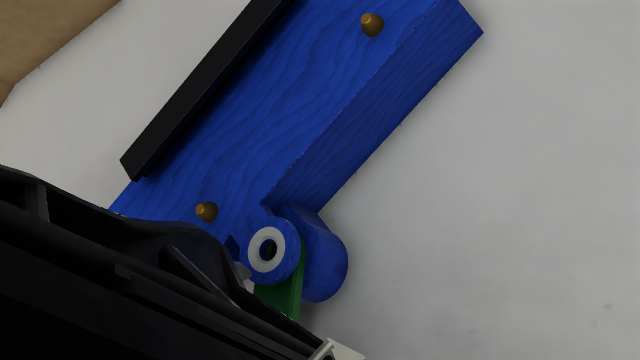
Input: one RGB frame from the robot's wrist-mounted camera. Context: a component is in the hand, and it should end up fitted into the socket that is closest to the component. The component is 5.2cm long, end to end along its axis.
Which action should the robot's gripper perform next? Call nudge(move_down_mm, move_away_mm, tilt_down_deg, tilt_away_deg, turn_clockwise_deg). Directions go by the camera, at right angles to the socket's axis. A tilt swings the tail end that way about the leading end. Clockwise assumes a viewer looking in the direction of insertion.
nudge(-9.7, 2.4, -5, 4, 0)
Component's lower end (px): [249, 274]
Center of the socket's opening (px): [266, 249]
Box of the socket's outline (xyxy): [256, 237, 276, 261]
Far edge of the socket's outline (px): [256, 246]
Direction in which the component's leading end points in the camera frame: [0.51, 0.19, 0.84]
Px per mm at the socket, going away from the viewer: 2.3
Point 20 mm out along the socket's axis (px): [228, 237]
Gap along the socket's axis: 7.6 mm
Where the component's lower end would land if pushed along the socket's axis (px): [263, 278]
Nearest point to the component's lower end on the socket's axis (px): [252, 244]
